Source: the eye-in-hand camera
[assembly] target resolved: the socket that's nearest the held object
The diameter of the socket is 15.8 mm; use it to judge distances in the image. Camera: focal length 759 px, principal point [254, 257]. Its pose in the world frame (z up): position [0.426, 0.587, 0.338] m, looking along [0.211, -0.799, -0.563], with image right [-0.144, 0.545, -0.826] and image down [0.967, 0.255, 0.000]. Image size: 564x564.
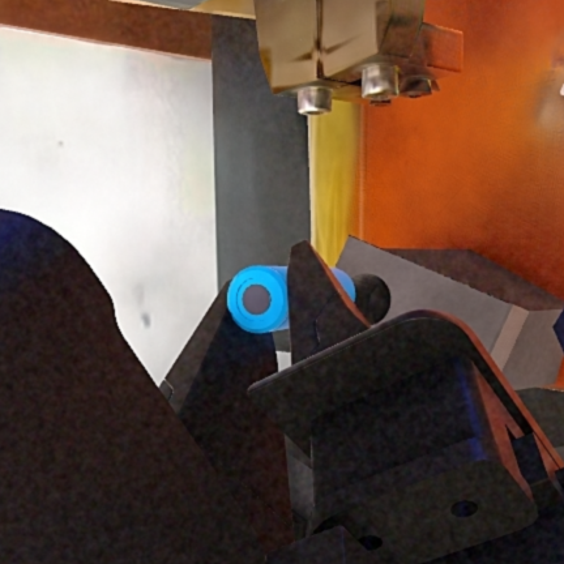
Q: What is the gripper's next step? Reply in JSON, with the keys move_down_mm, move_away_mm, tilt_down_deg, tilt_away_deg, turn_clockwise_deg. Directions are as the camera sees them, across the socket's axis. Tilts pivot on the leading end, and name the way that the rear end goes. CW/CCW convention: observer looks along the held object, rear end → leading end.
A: {"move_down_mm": -0.4, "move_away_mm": -0.7, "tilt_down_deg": -5, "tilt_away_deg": 4, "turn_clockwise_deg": 0}

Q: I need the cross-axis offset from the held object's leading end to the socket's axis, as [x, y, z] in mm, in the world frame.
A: [-0.4, 0.5, -0.4]

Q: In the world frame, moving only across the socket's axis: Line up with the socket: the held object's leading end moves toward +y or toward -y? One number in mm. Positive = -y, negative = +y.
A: -0.5

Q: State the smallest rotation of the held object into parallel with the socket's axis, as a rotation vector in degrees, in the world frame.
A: [5, -4, 3]

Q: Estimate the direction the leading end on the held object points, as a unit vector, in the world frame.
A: [0.15, -0.50, -0.85]

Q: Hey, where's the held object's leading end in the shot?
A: [330, 293]

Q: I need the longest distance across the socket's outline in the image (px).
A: 53

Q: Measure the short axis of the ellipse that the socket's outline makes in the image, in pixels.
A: 50

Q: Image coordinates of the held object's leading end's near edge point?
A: [356, 299]

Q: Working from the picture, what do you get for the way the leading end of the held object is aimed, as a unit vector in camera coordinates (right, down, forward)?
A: [0.41, 0.02, 0.91]

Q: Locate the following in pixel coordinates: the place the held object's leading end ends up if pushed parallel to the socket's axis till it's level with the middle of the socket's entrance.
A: [362, 300]

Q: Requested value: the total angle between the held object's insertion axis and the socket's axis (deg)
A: 7
